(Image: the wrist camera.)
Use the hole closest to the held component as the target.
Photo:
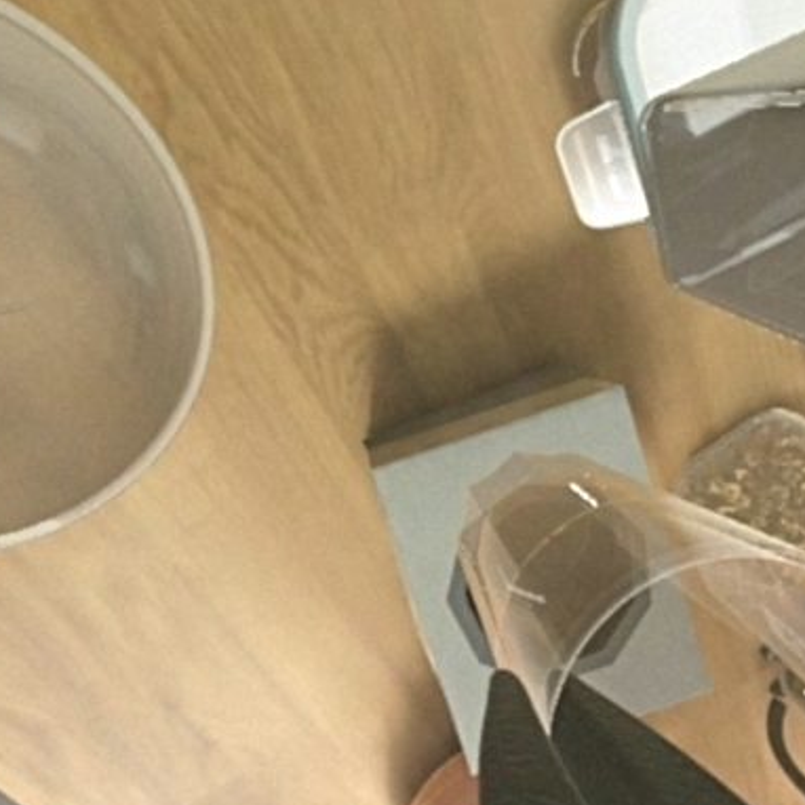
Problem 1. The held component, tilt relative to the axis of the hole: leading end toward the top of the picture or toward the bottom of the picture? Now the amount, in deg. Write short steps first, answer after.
Leading end at [536, 528]
50 mm back along its center line: [582, 577]
If it were straight, that would be at [582, 575]
The difference has a component of 2.1 px toward the bottom of the picture
At about 2.88 px/mm, that's 2.1 / 2.88 = 0.7 mm
Its rear end leans asin(0.7 / 50) = 1° that way, so its leading end points toward the top of the picture
Answer: 1° up
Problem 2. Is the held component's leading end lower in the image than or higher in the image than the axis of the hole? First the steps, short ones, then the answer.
Leading end at [536, 528], hole at [551, 584]
Gap along the axis ≈ 7.9 mm
Pushed straight in, it lands at [531, 522]
Its miss has a component of 62.3 px toward the top of the picture
Scale that way ≈ 2.27 px/mm
Offset = 62.3 / 2.27 = 27.4 mm
Answer: Higher
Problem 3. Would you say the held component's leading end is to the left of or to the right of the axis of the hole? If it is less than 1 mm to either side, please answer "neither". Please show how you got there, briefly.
Leading end at [536, 528], hole at [551, 584]
Gap along the axis ≈ 7.9 mm
Pushed straight in, it lands at [531, 522]
Its miss has a component of 20.8 px left
Scale that way ≈ 2.27 px/mm
Offset = 20.8 / 2.27 = 9.2 mm
Answer: Left
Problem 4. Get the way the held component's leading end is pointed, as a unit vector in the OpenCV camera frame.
[-0.06, -0.07, 1.00]
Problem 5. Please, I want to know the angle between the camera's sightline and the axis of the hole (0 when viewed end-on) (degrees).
29
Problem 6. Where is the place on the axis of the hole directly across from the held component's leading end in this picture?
[557, 591]
